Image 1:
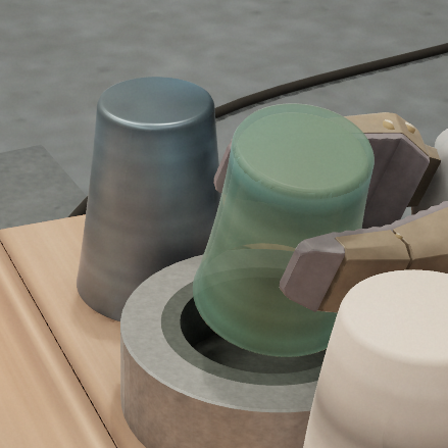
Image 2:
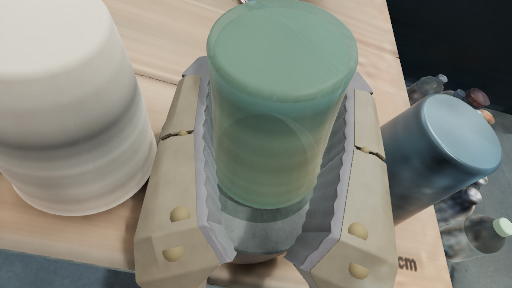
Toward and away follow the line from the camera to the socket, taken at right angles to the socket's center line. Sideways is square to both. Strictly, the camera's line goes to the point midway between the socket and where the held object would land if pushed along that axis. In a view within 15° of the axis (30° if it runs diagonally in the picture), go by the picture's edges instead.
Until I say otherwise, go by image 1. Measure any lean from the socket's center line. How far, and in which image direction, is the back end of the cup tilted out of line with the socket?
6° to the right
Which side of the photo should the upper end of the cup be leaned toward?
The left.
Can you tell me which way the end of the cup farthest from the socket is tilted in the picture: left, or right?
Right
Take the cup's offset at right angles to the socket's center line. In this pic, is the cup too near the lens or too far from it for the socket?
Too far
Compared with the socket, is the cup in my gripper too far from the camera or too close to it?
It's too far from the camera.
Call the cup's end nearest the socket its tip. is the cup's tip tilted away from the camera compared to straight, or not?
yes
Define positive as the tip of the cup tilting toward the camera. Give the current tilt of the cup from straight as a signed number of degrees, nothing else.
-12
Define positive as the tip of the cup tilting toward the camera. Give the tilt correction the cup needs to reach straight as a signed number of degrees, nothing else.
12
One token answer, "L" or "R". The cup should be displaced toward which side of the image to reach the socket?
L
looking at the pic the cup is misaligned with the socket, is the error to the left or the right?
to the right
